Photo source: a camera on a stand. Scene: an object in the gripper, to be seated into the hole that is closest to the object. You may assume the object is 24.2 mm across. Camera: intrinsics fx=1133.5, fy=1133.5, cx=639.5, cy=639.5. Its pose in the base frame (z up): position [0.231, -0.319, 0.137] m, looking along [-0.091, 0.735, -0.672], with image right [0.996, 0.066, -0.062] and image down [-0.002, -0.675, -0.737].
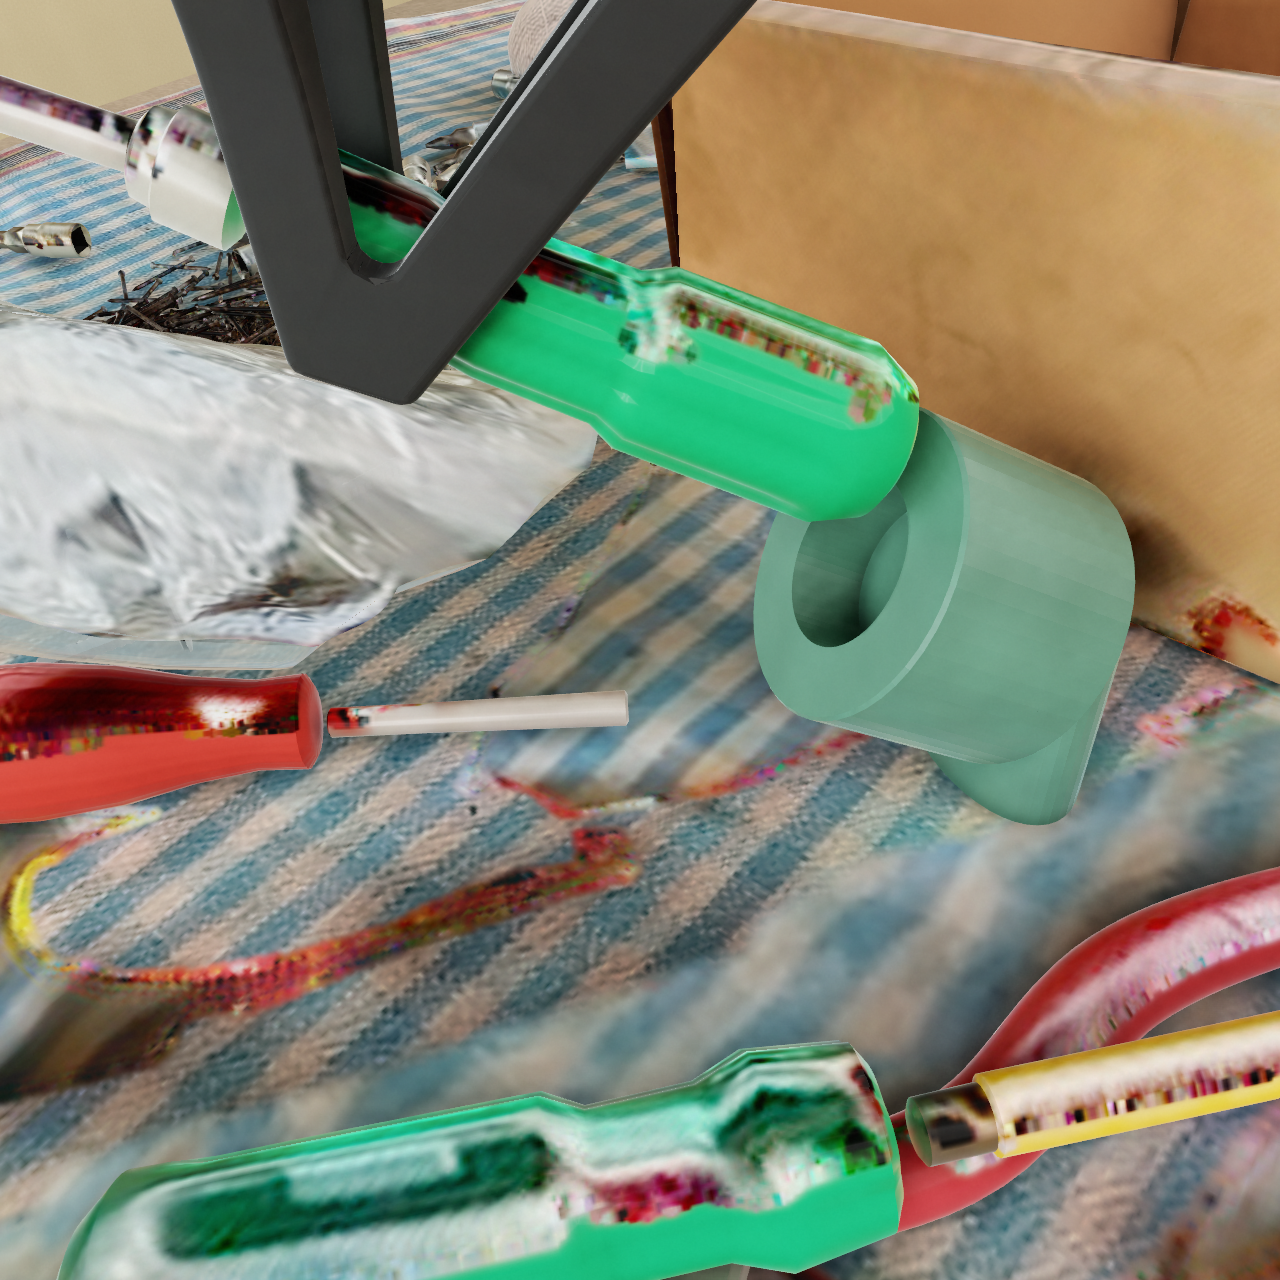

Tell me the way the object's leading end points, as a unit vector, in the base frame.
[0.90, 0.05, -0.42]

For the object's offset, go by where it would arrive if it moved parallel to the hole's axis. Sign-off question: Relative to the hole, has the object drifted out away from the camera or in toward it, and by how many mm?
In toward the camera, 5 mm

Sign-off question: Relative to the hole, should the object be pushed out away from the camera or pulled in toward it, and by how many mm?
Out away from the camera, 5 mm

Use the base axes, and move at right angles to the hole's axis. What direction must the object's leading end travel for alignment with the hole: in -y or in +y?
-y

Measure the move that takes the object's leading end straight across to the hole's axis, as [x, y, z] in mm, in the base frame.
[-7.9, -3.8, -13.8]

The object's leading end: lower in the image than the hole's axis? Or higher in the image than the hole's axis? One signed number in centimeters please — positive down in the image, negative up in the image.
-1.6

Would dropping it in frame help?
Yes

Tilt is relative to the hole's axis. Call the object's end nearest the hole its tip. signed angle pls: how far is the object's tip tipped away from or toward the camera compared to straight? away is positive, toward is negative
-12°

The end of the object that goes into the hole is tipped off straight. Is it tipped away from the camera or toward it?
toward

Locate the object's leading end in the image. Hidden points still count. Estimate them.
[889, 450]

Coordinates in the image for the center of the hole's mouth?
[846, 560]

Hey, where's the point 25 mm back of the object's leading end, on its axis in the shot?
[714, 386]

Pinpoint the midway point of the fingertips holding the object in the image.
[373, 347]

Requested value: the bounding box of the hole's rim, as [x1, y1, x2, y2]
[792, 473, 908, 647]

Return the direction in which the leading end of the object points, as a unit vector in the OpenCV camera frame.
[0.93, 0.28, 0.24]

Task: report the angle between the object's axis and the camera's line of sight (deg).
68°

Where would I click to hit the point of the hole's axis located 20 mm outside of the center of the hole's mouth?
[726, 518]

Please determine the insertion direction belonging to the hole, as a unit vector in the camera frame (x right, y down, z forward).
[0.86, 0.24, 0.44]

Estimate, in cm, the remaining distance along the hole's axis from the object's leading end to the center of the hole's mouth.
0.4 cm
